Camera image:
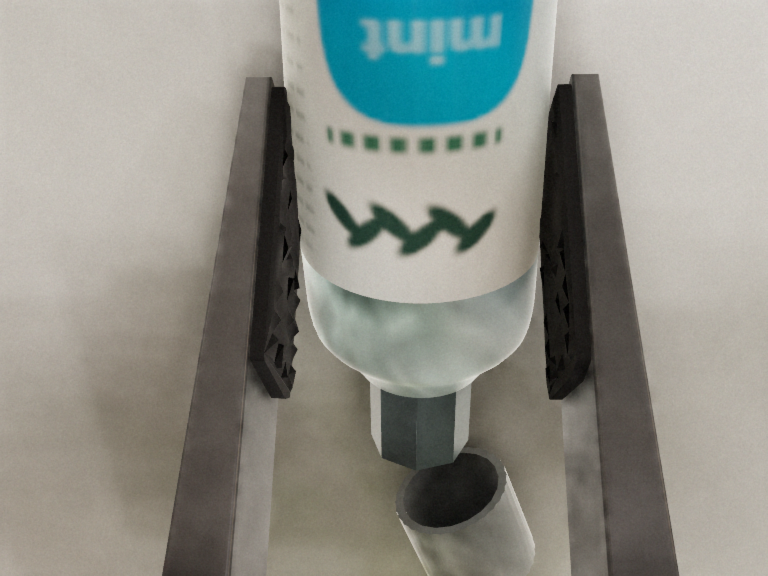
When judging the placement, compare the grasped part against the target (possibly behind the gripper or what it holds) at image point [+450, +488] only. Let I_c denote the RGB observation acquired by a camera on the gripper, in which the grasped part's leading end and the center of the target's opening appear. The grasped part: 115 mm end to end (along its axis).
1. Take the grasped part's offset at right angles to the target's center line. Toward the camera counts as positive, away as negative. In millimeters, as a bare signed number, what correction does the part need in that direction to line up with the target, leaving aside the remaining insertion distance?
0.8
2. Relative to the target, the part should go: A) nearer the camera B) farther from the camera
A
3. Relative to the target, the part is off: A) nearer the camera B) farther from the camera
B
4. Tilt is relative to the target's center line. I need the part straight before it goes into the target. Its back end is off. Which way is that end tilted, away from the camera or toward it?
Toward the camera.
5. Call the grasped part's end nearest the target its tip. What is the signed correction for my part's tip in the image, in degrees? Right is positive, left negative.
19°
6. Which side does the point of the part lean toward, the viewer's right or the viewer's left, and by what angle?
The viewer's left, 19°
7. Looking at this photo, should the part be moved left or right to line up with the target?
It should be moved right.
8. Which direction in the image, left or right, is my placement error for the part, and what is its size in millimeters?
Left, 1.4 mm
